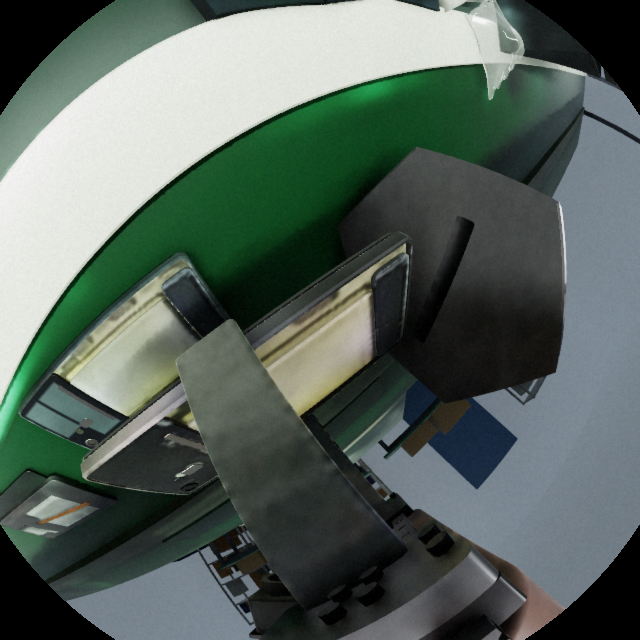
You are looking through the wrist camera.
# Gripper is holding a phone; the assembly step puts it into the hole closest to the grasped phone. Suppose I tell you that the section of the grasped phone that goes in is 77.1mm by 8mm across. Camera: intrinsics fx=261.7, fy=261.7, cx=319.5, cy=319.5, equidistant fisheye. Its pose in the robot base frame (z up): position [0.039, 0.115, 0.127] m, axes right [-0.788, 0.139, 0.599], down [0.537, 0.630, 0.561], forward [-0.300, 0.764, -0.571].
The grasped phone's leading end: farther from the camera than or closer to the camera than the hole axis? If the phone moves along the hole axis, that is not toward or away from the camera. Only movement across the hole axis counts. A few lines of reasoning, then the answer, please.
Leading end at x=403, y=293, hole at x=440, y=286
Gap along the axis ≈ 25.4 mm
Pushed straight in, it lands at x=429, y=282
Its miss has a component of 8.8 px farther from the camera
Scale that way ≈ 1.49 px/mm
Offset = 8.8 / 1.49 = 5.9 mm
Answer: Farther
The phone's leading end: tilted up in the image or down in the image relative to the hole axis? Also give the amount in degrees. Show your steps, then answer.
Leading end at x=403, y=293
50 mm back along its center line: x=323, y=356
If it were straight, that would be at x=323, y=326
The difference has a component of 28.2 px down in the image
At about 2.49 px/mm, that's 28.2 / 2.49 = 11.3 mm
Its rear end leans asin(11.3 / 50) = 13° that way, so its leading end points up in the image
Answer: Up, 13 degrees
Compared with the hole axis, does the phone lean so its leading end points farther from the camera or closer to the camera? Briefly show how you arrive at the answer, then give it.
If it were straight, the phone would be seen about 39° from end-on
It's seen about 60° from end-on
Its rear end leans 60 - 39 = 21° farther from the camera, so its leading end points closer to the camera
Answer: Closer
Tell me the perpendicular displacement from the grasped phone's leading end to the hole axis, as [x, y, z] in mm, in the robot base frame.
[-0.5, -1.6, 7.3]
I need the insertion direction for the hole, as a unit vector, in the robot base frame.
[-0.95, 0.31, 0.00]
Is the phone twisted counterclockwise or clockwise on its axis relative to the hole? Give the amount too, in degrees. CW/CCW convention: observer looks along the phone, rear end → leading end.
Clockwise, 1 degree
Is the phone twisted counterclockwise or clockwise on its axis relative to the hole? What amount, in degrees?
Clockwise, 1 degree
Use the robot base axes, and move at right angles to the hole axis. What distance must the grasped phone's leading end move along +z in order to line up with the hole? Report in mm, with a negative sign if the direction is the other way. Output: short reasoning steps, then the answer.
Move down in the image ≈ 4.6 mm, along [0.20, 0.59, 0.78]
Move farther from the camera ≈ -5.9 mm, along [0.25, 0.74, -0.62]
z: 4.6 × 0.78 + -5.9 × -0.62 = 7.2 mm
Answer: 7.2
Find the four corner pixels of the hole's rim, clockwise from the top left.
x=457, y=214, x=475, y=223, x=423, y=344, x=411, y=334
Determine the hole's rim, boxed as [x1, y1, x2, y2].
[411, 214, 475, 344]
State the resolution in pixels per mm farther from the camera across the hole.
1.5
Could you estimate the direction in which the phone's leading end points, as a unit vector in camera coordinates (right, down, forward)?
[0.79, -0.58, 0.20]
